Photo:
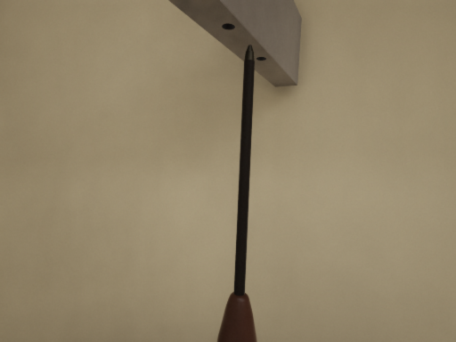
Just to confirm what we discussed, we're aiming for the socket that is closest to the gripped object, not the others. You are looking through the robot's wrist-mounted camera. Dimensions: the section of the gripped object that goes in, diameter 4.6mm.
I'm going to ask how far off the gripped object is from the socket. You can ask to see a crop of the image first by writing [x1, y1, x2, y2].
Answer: [200, 10, 300, 110]
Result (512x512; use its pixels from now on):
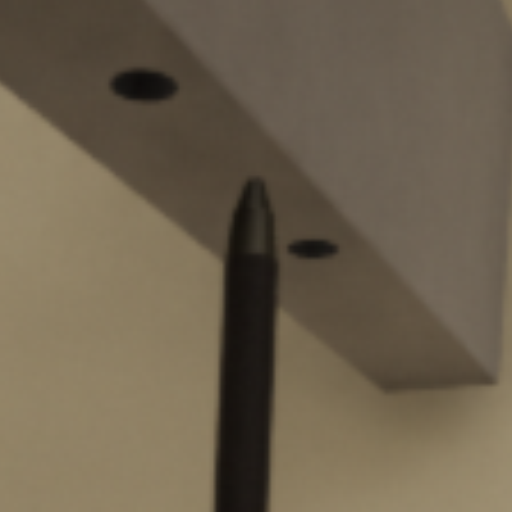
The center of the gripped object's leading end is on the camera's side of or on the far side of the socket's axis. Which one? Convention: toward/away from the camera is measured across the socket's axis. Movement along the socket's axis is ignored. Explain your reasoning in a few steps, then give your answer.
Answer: Leading end at (255, 181), socket at (144, 86)
Gap along the axis ≈ 8.4 mm
Pushed straight in, it lands at (260, 77)
Its miss has a component of 12.9 px towards the camera
Scale that way ≈ 5.75 px/mm
Offset = 12.9 / 5.75 = 2.2 mm
Final answer: camera's side
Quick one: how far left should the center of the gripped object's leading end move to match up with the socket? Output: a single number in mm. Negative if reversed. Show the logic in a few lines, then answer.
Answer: Leading end at (255, 181), socket at (144, 86)
Gap along the axis ≈ 8.4 mm
Pushed straight in, it lands at (260, 77)
Its miss has a component of 115.6 px right
Scale that way ≈ 12.06 px/mm
Offset = 115.6 / 12.06 = 9.6 mm
Final answer: 9.6
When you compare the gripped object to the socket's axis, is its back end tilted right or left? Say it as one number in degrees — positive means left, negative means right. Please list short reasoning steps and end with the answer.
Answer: Leading end at (255, 181)
20 mm back along its center line: (244, 420)
If it were straight, that would be at (243, 426)
The difference has a component of 0.2 px right
At about 12.09 px/mm, that's 0.2 / 12.09 = 0.0 mm
Its back end leans asin(0.0 / 20) = 0° that way
Final answer: 0
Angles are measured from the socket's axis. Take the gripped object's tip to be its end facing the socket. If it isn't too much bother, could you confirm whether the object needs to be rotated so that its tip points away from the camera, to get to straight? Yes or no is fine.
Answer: No
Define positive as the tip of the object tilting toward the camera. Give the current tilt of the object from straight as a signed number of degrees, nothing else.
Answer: -5
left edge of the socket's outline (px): (110, 85)
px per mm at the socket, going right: 11.9
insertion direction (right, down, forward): [0.05, -1.00, -0.06]
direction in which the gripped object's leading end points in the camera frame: [0.05, -1.00, 0.02]
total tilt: 5°
